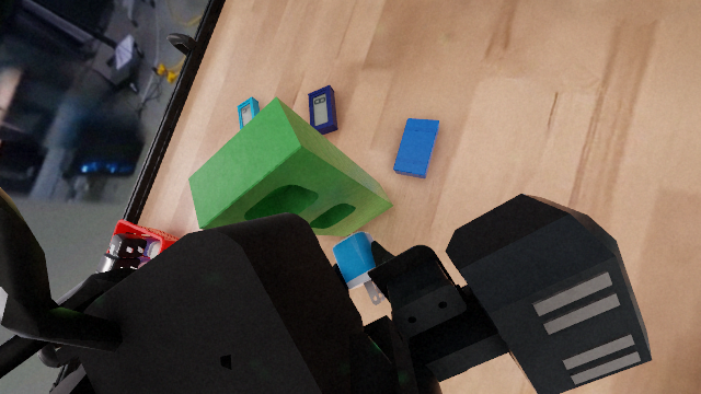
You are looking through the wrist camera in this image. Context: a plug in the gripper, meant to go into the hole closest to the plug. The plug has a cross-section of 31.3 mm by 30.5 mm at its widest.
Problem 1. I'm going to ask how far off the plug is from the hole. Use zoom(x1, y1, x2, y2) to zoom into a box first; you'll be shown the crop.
zoom(270, 170, 430, 330)
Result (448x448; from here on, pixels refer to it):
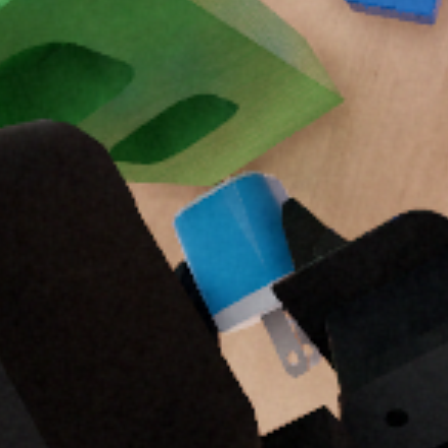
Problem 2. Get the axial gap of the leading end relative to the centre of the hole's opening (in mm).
22
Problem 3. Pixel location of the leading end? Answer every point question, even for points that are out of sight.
(224, 194)
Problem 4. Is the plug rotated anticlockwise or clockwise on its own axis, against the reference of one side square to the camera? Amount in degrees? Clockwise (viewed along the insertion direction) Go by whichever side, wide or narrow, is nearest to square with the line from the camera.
19 degrees anticlockwise
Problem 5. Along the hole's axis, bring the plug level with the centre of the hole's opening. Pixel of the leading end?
(192, 132)
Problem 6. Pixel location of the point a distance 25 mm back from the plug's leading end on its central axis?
(263, 275)
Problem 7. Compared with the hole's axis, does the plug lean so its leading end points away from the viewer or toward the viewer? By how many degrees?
2 degrees away
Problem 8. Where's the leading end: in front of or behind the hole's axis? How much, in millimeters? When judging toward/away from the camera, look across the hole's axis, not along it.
Can't tell exactly from this view: somewhere between 6 mm behind and 18 mm behind. A closer look or another angle would help.
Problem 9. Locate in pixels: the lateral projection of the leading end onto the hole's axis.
(208, 196)
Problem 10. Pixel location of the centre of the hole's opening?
(175, 131)
